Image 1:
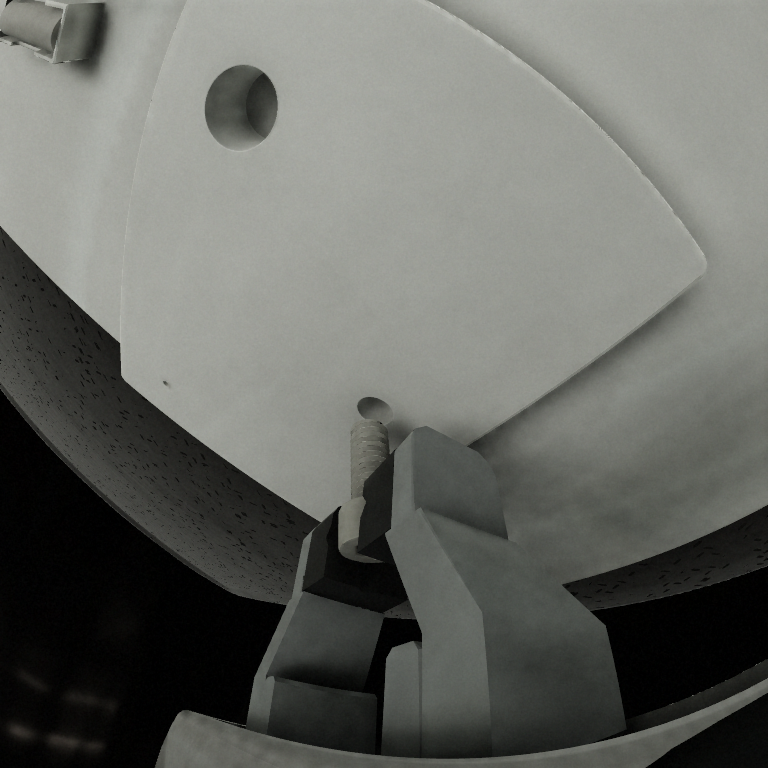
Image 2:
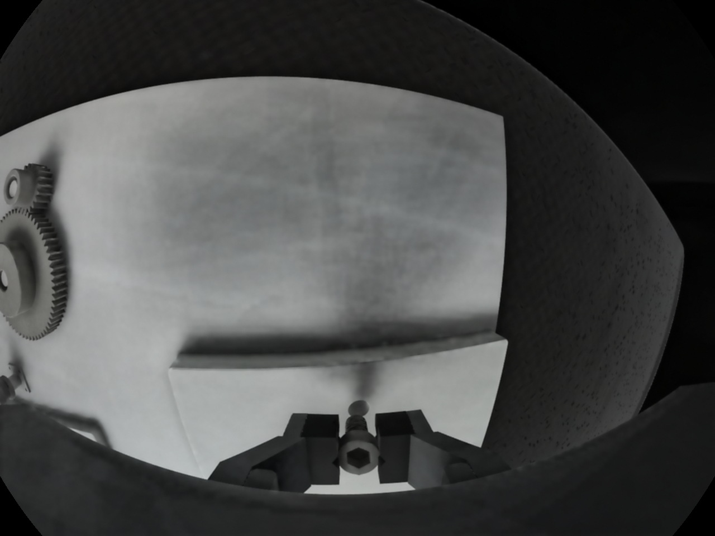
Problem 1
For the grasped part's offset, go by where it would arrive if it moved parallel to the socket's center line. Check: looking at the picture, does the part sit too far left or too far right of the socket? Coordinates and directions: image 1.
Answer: Too far right
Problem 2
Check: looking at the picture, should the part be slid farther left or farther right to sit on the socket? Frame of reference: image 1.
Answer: Farther left
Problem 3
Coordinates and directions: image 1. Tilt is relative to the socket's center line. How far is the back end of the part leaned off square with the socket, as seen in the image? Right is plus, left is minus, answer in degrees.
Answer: 20°
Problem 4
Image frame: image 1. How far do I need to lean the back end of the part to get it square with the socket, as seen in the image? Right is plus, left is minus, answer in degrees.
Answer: -20°
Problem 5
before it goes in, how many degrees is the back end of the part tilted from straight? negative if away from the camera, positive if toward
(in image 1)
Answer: +7°
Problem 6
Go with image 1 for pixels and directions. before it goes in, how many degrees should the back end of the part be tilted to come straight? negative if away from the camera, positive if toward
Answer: -7°
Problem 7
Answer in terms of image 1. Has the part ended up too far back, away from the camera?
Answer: No
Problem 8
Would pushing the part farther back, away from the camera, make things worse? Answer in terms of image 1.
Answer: No
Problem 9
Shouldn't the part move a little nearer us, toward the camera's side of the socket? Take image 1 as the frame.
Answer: No
